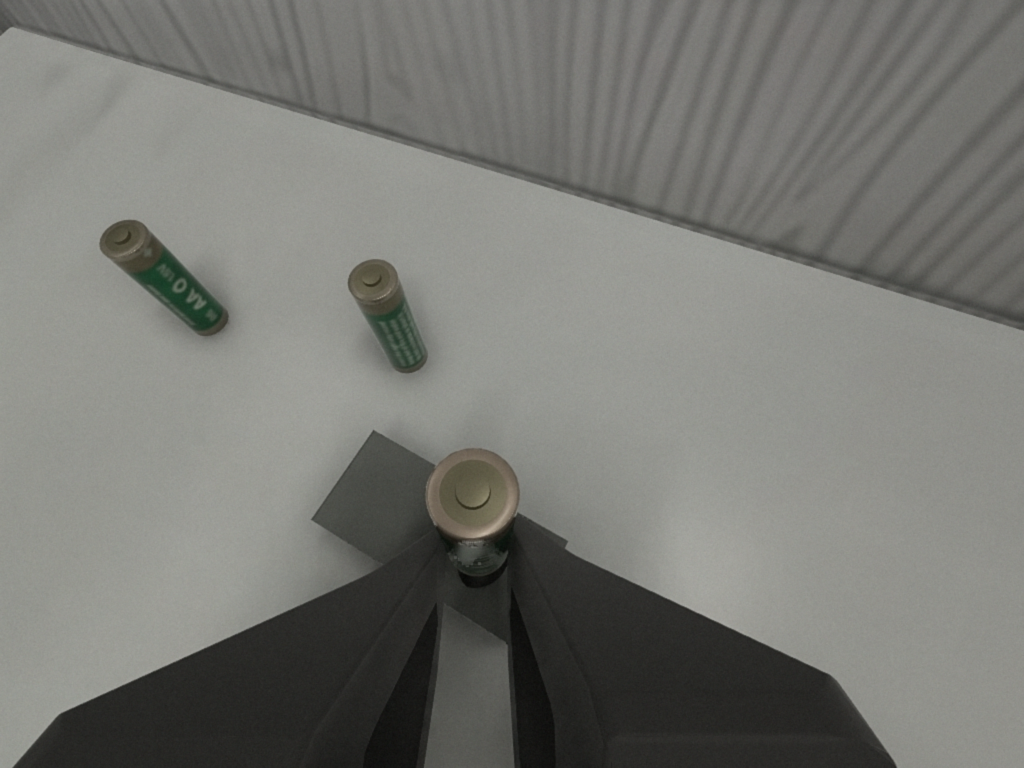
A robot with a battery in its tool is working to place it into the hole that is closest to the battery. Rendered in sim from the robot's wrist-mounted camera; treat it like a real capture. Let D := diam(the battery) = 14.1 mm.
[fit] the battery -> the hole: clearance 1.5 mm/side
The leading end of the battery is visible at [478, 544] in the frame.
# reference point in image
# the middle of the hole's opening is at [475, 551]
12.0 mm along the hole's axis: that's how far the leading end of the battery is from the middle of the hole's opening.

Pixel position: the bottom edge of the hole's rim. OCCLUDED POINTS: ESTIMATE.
[474, 588]

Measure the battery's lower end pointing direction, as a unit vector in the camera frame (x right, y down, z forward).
[-0.04, 0.42, 0.91]

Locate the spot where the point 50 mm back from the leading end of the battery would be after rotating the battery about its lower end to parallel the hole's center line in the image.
[446, 499]

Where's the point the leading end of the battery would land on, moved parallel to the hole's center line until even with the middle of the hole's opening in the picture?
[482, 550]

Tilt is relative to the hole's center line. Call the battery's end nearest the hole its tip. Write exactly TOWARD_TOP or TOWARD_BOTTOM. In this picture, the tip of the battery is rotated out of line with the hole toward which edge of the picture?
TOWARD_BOTTOM

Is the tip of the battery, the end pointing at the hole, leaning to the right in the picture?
No
